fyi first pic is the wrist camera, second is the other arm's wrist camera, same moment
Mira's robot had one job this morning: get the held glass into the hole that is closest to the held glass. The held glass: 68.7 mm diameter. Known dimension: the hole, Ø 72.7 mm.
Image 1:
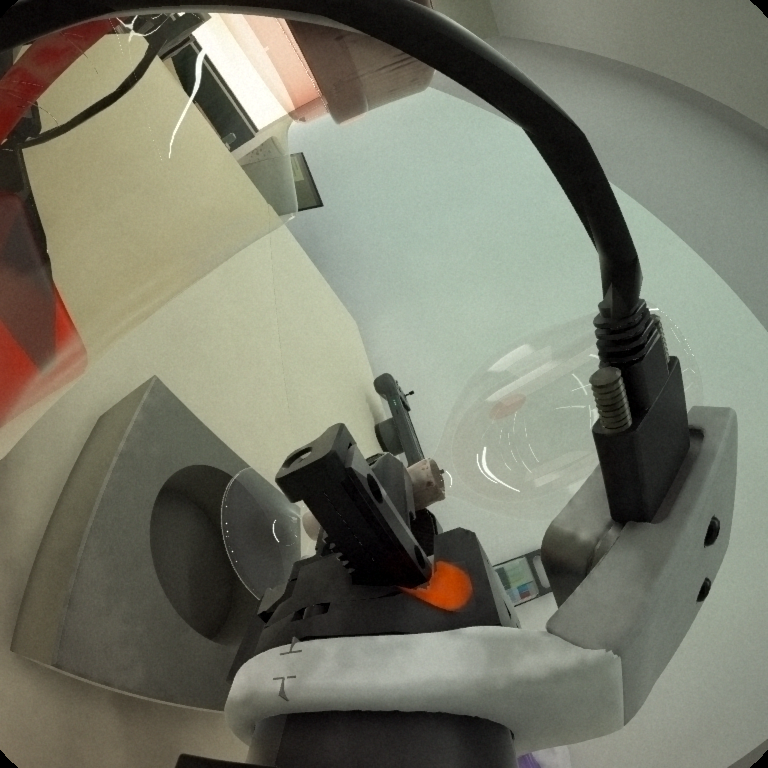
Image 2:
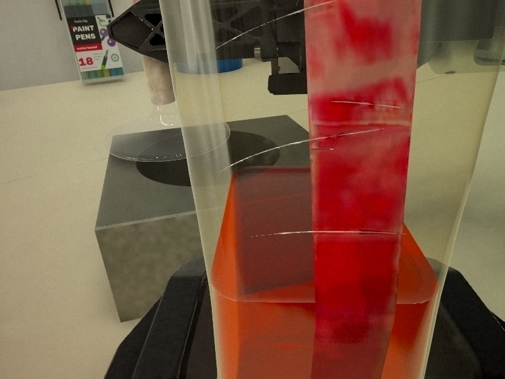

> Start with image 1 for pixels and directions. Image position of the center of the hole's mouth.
[227, 553]
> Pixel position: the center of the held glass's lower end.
[276, 538]
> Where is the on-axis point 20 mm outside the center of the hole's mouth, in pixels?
[266, 542]
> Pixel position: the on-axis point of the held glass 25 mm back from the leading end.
[321, 523]
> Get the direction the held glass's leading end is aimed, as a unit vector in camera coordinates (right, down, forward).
[-0.88, 0.43, 0.19]
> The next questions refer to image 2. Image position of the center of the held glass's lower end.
[168, 135]
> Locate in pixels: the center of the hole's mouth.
[209, 153]
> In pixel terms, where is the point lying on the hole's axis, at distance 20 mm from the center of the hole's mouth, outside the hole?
[205, 115]
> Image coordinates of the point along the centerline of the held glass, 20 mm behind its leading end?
[163, 100]
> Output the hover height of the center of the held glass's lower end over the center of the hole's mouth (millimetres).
3
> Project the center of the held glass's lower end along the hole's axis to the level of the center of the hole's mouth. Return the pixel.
[169, 141]
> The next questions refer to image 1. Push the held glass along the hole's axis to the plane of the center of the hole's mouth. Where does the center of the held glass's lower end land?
[270, 540]
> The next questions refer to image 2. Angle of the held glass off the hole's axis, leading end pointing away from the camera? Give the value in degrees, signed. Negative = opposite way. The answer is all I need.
2
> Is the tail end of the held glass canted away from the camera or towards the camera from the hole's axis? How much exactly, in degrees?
2 deg towards
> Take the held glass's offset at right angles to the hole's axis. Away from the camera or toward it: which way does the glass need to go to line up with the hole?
toward
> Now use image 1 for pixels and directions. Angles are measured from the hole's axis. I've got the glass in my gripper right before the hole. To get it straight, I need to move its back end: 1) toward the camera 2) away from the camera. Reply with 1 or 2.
2
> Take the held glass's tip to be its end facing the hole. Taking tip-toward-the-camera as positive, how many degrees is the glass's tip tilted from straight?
-2 degrees
